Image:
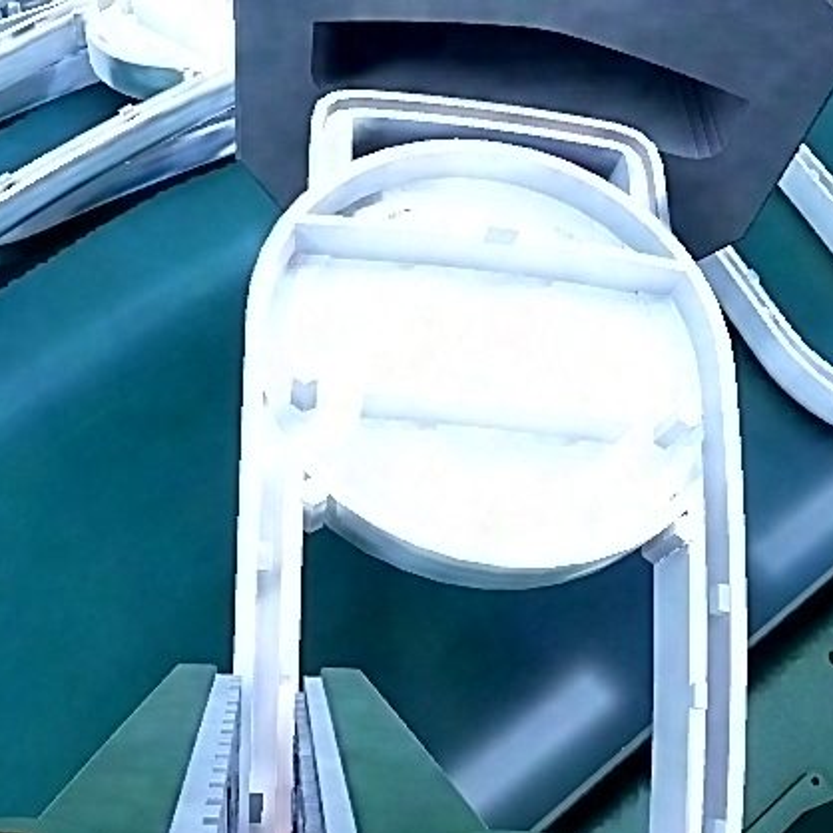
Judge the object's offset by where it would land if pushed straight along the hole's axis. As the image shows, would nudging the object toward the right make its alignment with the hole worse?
No
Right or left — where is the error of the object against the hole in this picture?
Left
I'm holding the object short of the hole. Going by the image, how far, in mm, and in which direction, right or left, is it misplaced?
8 mm, left
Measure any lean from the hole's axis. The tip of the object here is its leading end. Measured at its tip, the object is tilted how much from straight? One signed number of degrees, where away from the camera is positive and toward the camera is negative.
-12°
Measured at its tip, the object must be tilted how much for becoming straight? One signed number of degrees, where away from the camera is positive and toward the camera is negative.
+12°
